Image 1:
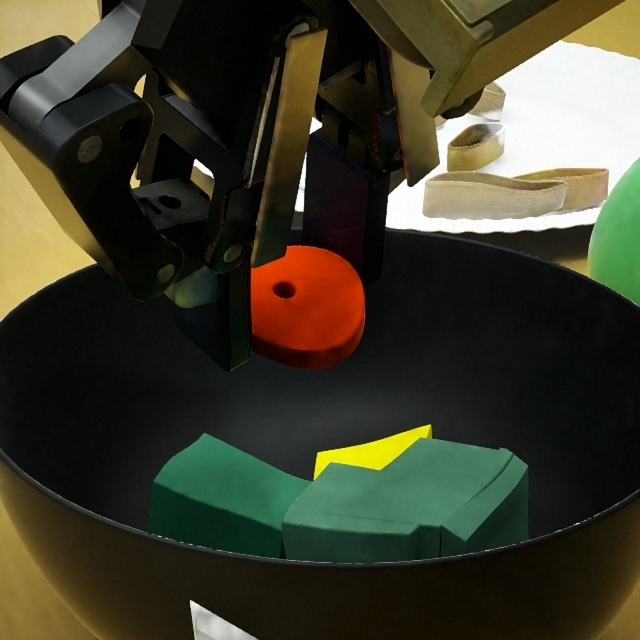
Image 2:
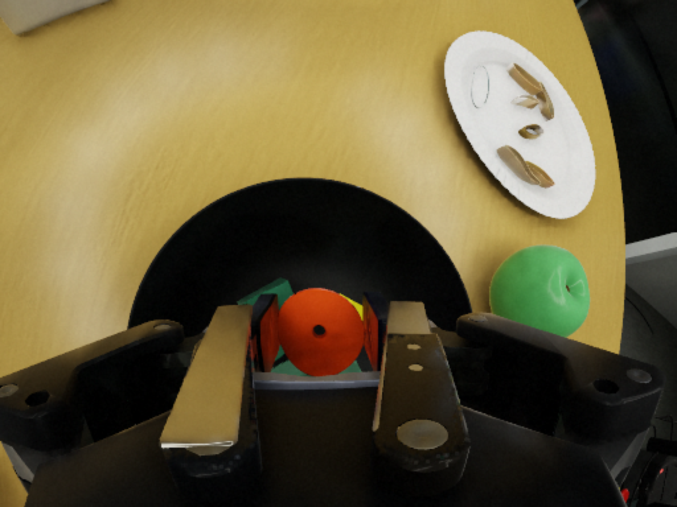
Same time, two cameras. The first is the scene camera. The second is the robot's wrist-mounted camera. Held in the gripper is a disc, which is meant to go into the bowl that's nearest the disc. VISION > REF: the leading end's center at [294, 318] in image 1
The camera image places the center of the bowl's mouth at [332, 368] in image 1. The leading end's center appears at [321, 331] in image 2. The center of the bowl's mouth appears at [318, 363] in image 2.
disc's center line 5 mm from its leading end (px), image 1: [293, 303]
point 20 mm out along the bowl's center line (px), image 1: [334, 291]
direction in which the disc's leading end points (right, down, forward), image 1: [0.01, 0.69, 0.72]
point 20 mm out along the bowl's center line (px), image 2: [329, 370]
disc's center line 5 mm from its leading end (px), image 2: [321, 335]
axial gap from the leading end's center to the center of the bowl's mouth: 7.6 mm
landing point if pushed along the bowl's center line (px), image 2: [317, 330]
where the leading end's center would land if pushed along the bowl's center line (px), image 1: [293, 346]
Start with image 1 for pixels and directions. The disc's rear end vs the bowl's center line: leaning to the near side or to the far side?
near side
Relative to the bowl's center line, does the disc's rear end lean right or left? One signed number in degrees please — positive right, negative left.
-1
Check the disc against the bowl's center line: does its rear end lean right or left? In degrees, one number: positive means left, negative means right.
+1
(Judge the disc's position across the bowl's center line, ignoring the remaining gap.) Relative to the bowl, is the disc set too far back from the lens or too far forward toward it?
Too far back from the lens, 11.0 mm.
